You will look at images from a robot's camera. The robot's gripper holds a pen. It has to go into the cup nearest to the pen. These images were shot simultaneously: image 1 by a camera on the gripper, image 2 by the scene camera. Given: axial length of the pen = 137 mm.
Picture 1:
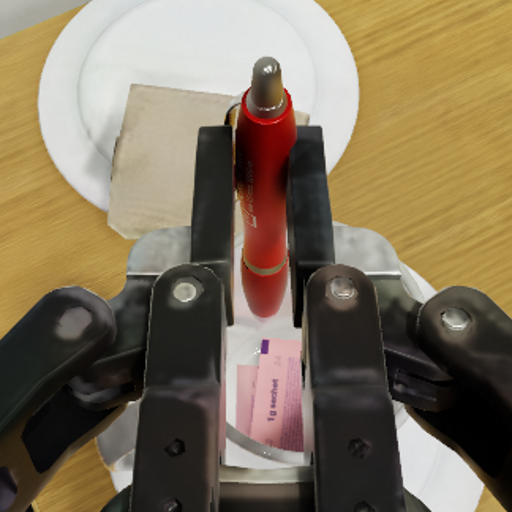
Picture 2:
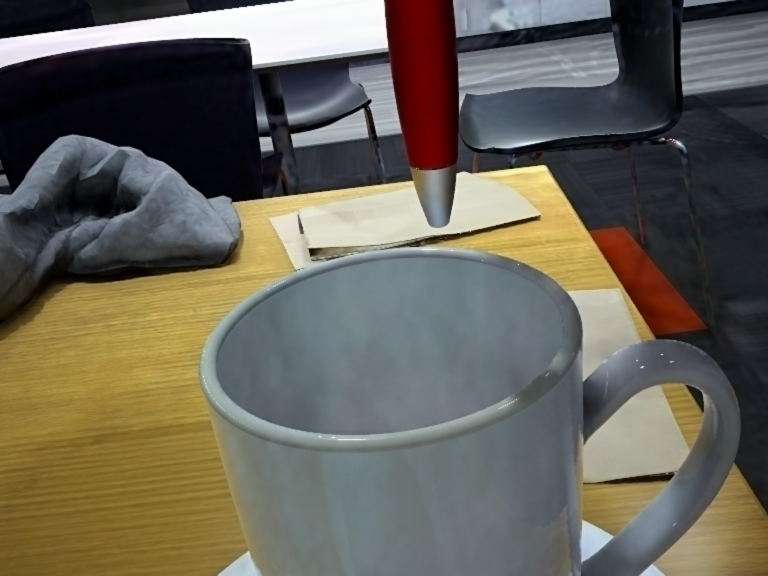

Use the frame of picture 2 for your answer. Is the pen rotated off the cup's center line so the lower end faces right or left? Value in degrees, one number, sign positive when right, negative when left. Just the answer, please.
0

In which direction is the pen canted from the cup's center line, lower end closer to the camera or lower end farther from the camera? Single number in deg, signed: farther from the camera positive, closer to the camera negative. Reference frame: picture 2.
+1

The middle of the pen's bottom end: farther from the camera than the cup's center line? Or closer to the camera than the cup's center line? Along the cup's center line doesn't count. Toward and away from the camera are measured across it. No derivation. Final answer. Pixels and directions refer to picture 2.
Closer
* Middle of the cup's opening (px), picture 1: (304, 331)
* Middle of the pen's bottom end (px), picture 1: (264, 317)
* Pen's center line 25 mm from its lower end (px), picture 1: (264, 289)
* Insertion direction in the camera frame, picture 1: [0.03, 0.45, 0.89]
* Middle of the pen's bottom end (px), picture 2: (439, 225)
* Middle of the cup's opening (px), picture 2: (386, 326)
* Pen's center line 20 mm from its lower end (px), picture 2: (430, 136)
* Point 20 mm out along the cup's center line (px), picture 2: (376, 249)
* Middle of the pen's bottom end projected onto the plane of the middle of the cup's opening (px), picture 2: (448, 326)
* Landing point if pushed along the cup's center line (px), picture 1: (263, 340)

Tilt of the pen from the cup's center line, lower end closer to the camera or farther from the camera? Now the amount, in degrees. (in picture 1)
1° closer

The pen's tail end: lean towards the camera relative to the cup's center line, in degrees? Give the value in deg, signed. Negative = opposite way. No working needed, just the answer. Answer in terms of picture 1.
-1
